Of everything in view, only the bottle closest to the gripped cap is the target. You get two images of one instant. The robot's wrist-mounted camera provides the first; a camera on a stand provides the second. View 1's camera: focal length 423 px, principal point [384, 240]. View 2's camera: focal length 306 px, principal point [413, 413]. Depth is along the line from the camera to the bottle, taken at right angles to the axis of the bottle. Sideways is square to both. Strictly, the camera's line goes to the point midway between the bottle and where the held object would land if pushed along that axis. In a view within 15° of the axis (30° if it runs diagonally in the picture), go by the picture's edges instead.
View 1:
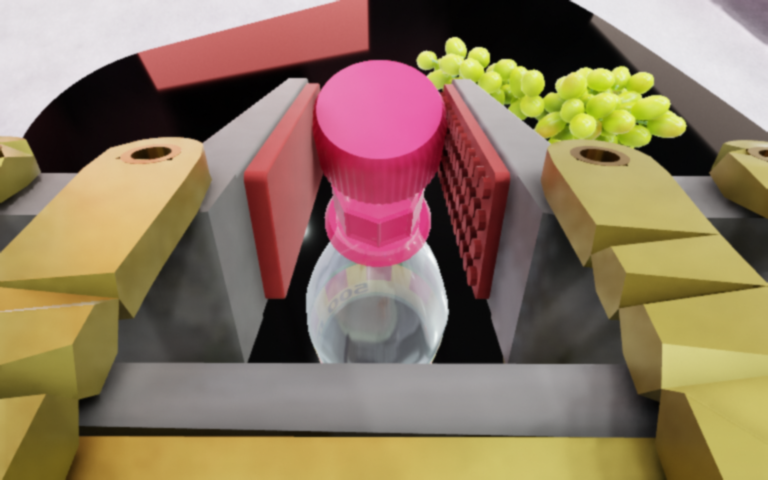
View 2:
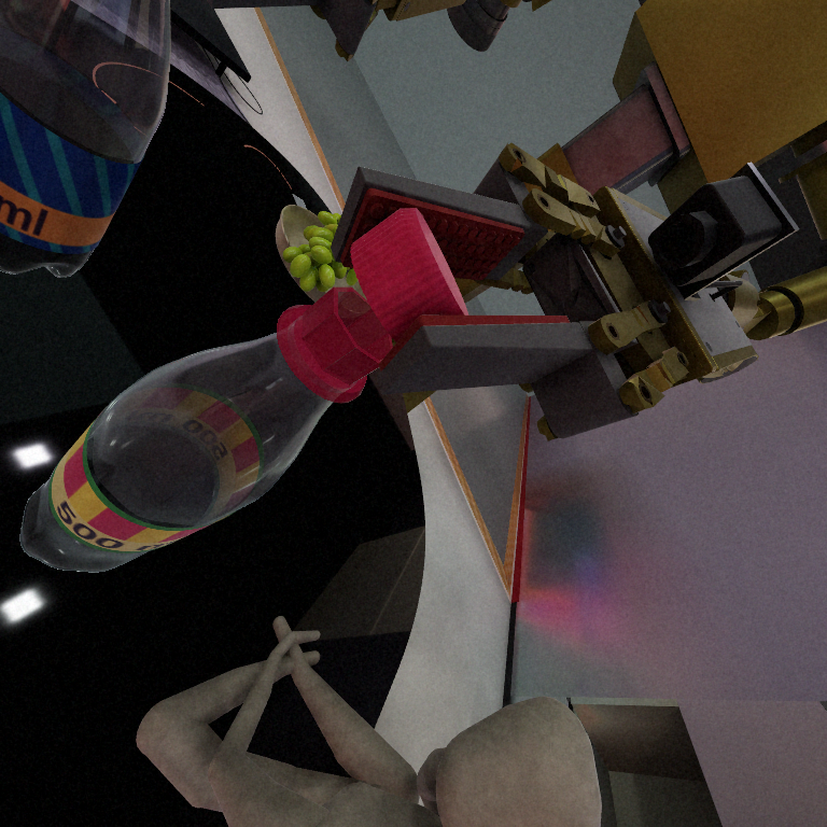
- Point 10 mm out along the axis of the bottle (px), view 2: [393, 305]
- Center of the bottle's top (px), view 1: [378, 184]
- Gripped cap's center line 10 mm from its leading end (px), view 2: [422, 280]
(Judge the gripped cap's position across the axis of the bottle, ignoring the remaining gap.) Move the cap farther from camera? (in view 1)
No
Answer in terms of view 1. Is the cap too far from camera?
Yes
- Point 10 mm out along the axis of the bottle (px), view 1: [378, 159]
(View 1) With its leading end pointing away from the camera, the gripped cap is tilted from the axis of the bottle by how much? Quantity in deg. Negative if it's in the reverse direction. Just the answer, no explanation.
6.4
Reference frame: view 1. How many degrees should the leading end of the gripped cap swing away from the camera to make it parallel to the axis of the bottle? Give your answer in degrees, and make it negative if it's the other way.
-6.4
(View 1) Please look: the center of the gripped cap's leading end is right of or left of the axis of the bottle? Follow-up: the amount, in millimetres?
0.2 mm right
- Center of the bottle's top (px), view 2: [366, 325]
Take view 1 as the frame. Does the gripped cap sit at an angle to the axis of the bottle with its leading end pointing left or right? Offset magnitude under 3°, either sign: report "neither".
neither
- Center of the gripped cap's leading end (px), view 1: [379, 151]
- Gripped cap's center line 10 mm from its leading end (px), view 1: [379, 124]
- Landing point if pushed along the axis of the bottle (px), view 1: [379, 177]
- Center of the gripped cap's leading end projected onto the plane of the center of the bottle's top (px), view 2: [360, 322]
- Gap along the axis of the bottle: 10.2 mm
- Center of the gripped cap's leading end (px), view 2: [389, 300]
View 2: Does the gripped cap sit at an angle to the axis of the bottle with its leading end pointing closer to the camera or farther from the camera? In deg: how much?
4.7° closer
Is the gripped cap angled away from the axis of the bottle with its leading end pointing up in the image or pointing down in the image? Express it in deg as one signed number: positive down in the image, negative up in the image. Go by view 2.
-4.4
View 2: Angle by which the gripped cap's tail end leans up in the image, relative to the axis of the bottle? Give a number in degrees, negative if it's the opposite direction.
-4.4
